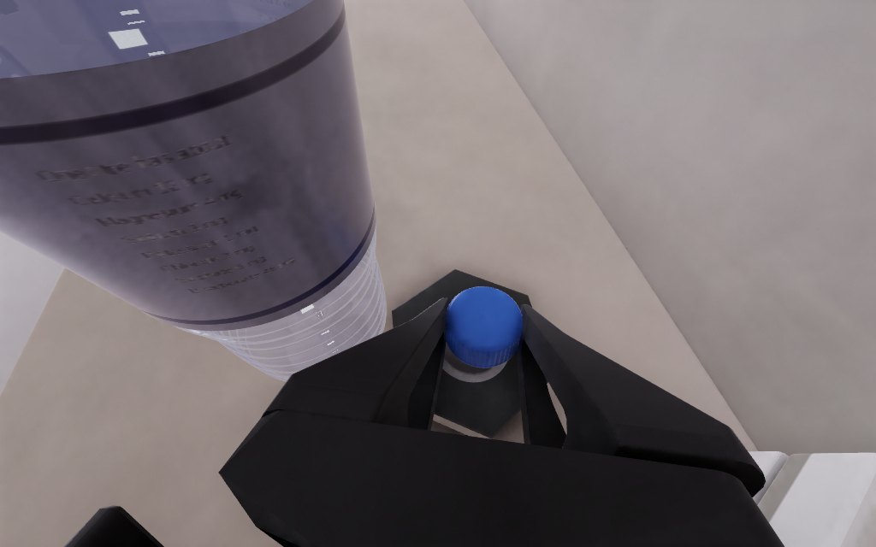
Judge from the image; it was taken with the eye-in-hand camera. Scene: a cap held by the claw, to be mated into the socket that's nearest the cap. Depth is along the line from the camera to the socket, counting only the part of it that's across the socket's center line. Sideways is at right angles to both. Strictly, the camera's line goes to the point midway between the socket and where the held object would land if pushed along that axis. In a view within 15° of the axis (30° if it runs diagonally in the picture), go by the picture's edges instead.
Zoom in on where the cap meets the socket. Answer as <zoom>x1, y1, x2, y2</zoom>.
<zoom>370, 240, 550, 420</zoom>
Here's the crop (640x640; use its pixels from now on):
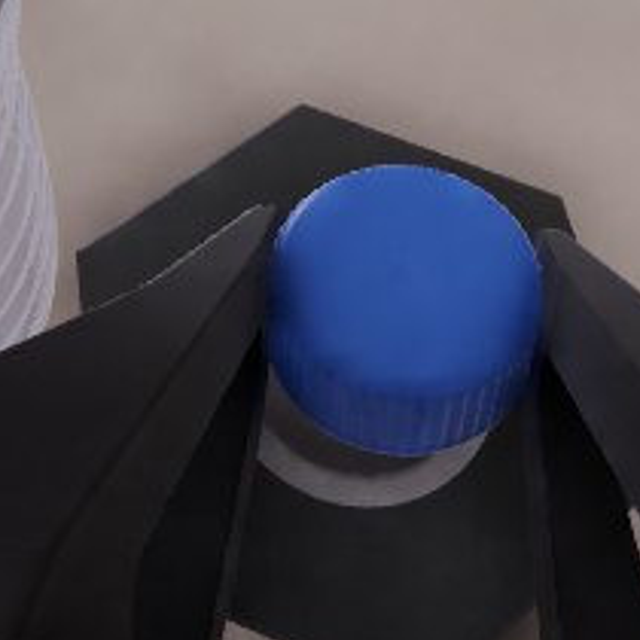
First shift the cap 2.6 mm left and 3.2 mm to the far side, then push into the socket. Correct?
Not yet. Tilt the cap's back end 10° right and 3° to the near side, pivoting on its bottom. Then make that move, and push it straight in.
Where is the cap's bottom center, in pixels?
[397, 329]
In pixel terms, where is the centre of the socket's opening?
[357, 359]
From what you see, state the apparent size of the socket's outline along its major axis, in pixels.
234
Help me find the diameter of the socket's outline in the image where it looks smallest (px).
214
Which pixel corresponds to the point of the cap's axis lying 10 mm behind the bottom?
[403, 284]
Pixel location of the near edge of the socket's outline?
[305, 460]
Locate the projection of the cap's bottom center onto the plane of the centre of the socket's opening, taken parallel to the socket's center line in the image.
[364, 390]
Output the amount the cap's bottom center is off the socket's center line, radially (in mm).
4.1
